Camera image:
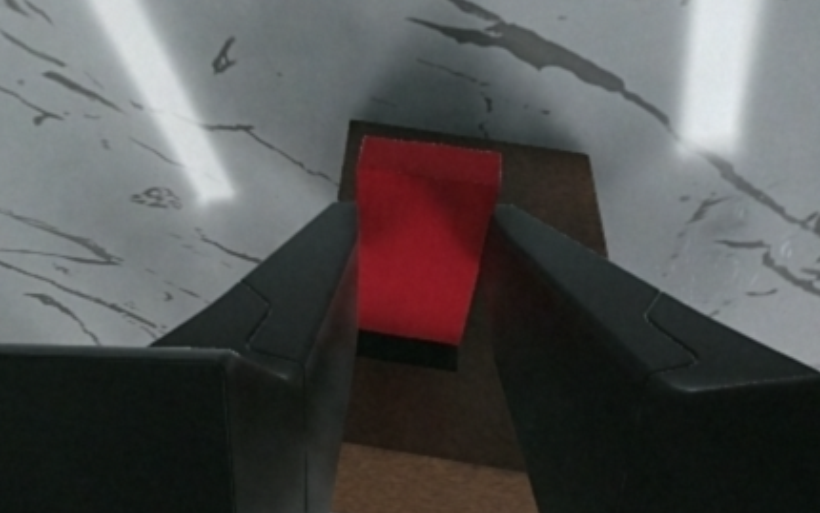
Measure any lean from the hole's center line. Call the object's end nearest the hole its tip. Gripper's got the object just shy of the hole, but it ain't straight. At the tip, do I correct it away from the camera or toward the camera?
Toward

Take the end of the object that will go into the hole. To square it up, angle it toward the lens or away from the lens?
Toward the lens

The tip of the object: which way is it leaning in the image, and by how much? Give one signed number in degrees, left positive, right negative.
-4°

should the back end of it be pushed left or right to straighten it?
right

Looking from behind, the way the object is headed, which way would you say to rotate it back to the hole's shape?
Counterclockwise.

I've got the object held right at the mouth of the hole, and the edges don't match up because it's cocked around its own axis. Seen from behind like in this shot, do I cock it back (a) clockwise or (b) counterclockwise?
b

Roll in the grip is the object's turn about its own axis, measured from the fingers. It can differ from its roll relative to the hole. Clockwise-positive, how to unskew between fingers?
-9°

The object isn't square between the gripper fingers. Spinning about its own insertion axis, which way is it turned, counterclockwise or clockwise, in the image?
clockwise
